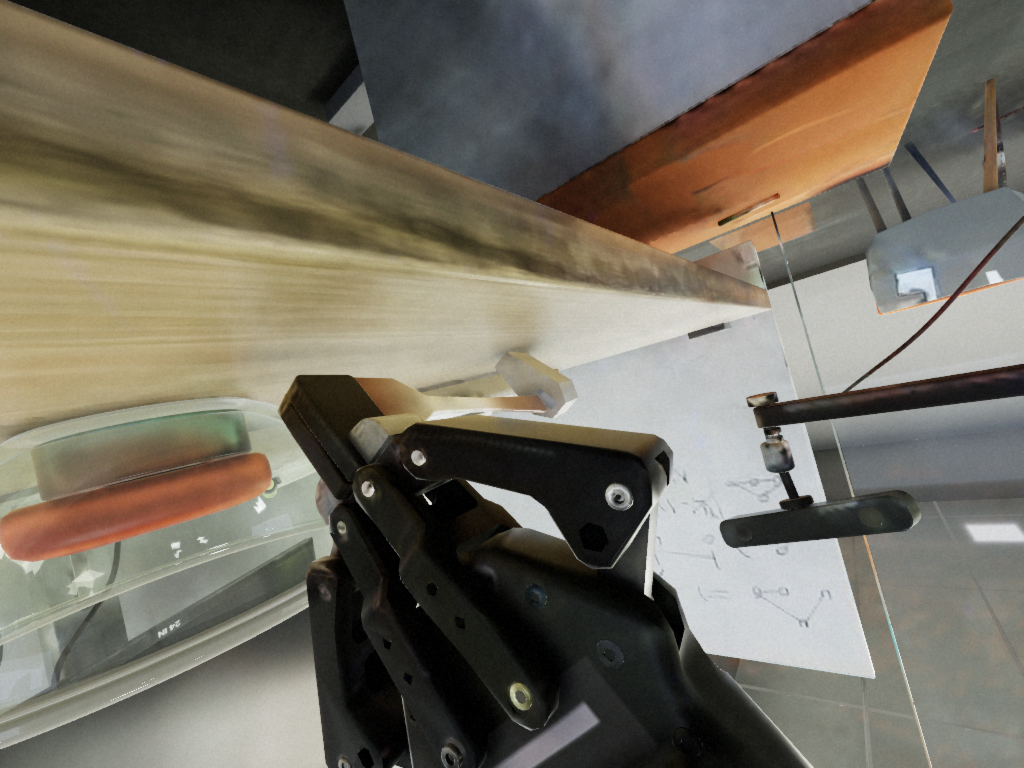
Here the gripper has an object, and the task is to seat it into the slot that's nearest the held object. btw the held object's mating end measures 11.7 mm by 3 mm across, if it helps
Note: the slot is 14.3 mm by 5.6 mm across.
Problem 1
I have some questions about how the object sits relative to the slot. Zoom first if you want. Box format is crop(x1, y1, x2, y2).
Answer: crop(490, 360, 590, 460)
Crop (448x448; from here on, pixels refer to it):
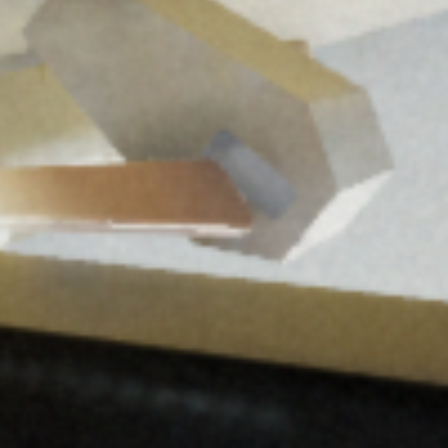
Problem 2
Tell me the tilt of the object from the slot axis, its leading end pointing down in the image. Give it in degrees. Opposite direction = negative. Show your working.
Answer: Leading end at (232, 197)
50 mm back along its center line: (39, 199)
If it were straight, that would be at (127, 235)
The difference has a component of 32.1 px up in the image
At about 8.76 px/mm, that's 32.1 / 8.76 = 3.7 mm
Its back end leans asin(3.7 / 50) = 4° that way, so its leading end points down in the image
=> 4
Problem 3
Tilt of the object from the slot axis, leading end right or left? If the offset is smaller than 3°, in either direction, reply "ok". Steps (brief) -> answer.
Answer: Leading end at (232, 197)
50 mm back along its center line: (39, 199)
If it were straight, that would be at (127, 235)
The difference has a component of 91.8 px left
At about 8.36 px/mm, that's 91.8 / 8.36 = 11.0 mm
Its back end leans asin(11.0 / 50) = 13° that way, so its leading end points right
=> right
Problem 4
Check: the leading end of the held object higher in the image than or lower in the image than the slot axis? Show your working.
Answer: Leading end at (232, 197), slot at (249, 174)
Gap along the axis ≈ 4.3 mm
Pushed straight in, it lands at (240, 194)
Its miss has a component of 20.6 px down in the image
Scale that way ≈ 7.17 px/mm
Offset = 20.6 / 7.17 = 2.9 mm
=> lower
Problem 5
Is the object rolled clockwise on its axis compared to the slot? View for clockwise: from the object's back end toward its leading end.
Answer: yes
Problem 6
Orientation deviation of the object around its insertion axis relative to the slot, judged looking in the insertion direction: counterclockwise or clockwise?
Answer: clockwise
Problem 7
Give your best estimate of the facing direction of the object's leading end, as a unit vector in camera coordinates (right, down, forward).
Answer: [0.50, 0.04, 0.86]
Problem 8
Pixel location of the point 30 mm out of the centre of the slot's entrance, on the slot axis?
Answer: (194, 192)
